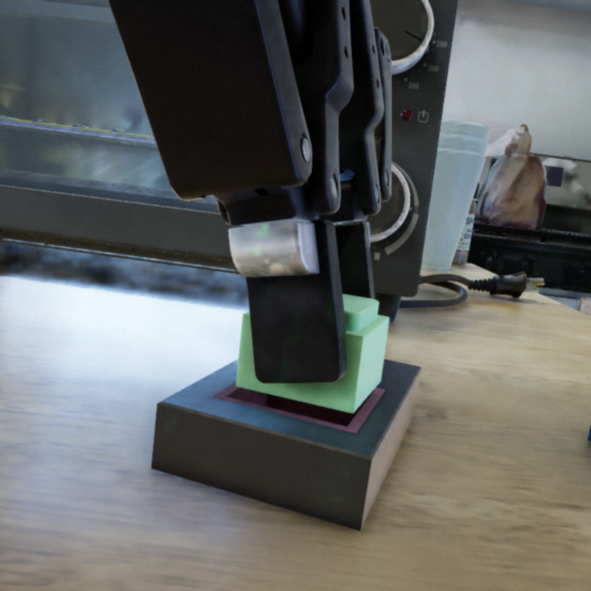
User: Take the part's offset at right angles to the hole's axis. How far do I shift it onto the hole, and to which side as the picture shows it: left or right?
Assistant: 1.7 mm to the left

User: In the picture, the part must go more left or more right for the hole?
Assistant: More left

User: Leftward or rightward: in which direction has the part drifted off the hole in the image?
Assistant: Rightward
